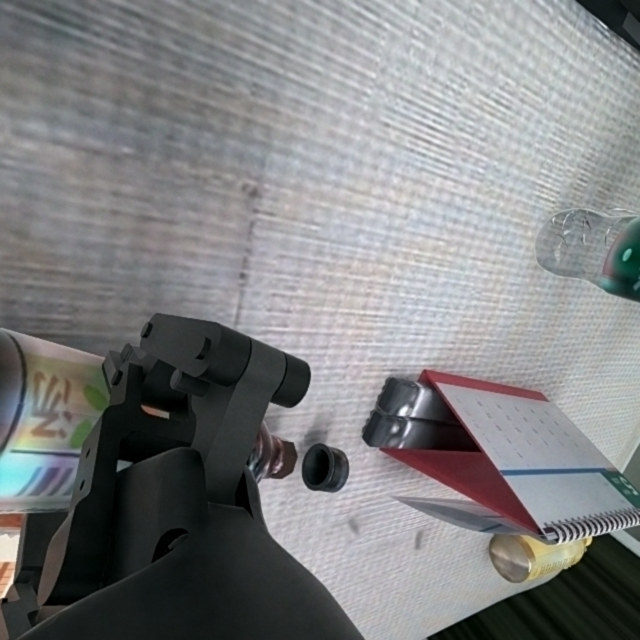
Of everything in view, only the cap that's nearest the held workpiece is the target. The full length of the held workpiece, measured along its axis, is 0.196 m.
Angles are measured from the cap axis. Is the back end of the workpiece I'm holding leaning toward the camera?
Yes.
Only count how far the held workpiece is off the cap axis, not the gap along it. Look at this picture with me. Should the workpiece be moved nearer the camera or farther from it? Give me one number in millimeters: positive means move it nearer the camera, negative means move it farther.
+1.8 mm
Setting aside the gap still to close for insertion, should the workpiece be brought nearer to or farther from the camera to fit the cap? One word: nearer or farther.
nearer
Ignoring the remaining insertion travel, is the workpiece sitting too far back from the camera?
Yes.
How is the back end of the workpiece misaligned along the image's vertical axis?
Tilted down
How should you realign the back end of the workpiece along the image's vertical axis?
Tilt it up
